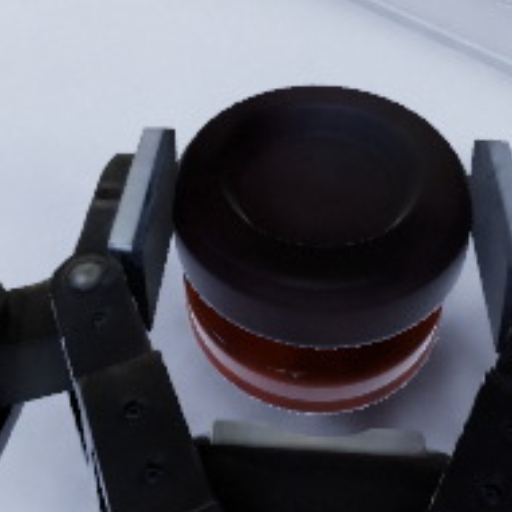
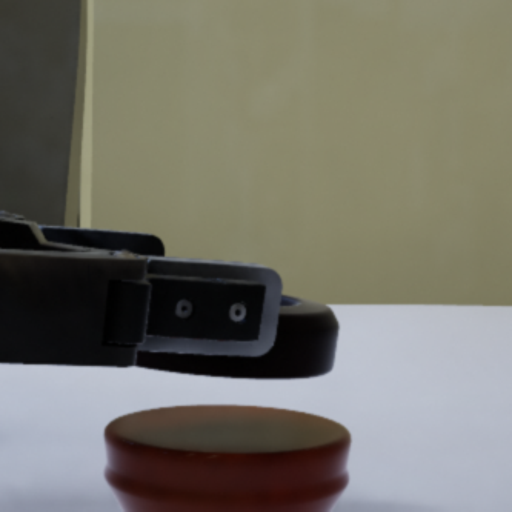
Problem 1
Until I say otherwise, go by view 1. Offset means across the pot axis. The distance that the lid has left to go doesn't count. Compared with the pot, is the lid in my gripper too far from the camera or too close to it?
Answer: It's too close to the camera.
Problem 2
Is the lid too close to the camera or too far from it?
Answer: Too close
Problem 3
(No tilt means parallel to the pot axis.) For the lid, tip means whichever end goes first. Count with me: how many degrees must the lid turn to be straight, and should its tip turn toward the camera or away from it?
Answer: 5 degrees, away from the camera.
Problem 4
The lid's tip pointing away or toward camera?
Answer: toward
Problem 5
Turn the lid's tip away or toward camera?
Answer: away
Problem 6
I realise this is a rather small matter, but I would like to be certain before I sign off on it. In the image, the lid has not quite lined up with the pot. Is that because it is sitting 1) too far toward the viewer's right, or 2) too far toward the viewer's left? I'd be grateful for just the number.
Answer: 1
